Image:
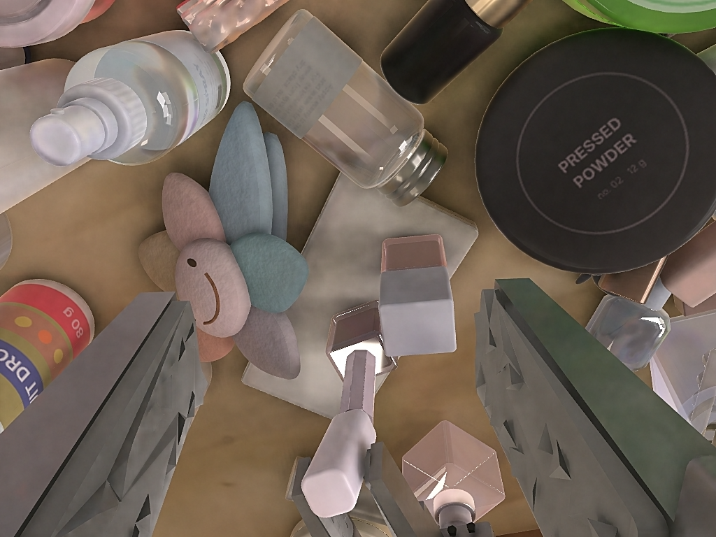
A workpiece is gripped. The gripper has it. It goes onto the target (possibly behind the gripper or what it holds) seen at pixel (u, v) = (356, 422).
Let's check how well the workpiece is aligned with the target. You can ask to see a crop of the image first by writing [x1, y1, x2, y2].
[270, 337, 470, 537]
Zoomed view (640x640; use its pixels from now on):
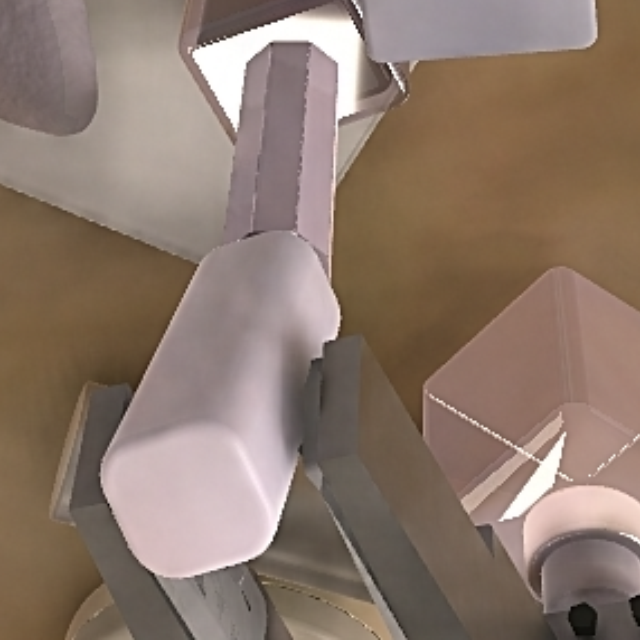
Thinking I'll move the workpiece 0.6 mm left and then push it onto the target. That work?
Not yet. That move goes the wrong way. Swing the workpiece's back end 8° right and 15° away from the camera, pivoting on its leading end. Shift the workpiece 0.6 mm right. Then guide it straight on.
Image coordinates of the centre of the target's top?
[275, 273]
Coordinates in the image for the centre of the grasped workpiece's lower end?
[268, 296]
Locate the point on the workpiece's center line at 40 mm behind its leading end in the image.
[193, 483]
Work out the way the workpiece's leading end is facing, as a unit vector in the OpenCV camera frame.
[0.18, -0.20, 0.96]
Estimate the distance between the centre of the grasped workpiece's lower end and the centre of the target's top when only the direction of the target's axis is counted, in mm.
4.1 mm
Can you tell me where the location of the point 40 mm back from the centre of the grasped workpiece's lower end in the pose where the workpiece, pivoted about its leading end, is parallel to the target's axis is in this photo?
[241, 575]
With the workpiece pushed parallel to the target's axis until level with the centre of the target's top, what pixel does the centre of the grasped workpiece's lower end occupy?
[270, 272]
